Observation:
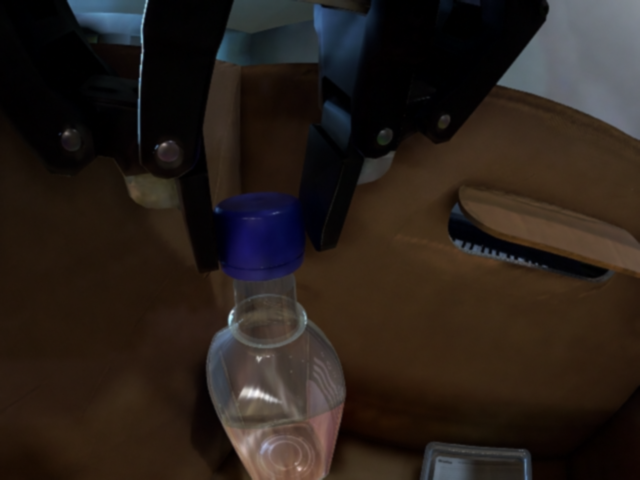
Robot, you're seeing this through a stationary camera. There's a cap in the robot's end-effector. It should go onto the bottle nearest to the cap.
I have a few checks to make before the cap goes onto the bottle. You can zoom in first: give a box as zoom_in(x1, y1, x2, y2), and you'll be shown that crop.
zoom_in(160, 150, 340, 330)
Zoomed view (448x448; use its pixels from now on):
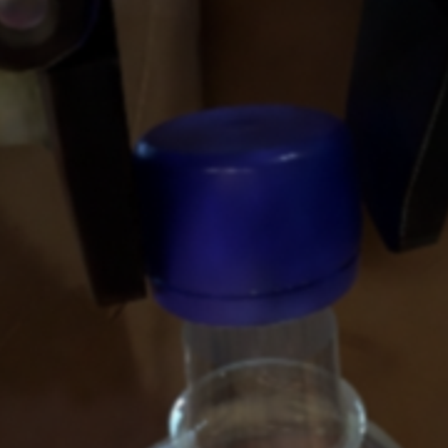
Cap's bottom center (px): (254, 276)
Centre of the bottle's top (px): (259, 323)
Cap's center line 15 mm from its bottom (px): (244, 175)
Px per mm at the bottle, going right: 6.7
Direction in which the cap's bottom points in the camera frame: [0.01, 0.92, 0.38]
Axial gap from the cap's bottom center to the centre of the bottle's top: 8.2 mm
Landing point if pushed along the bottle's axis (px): (258, 325)
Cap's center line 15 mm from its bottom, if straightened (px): (248, 177)
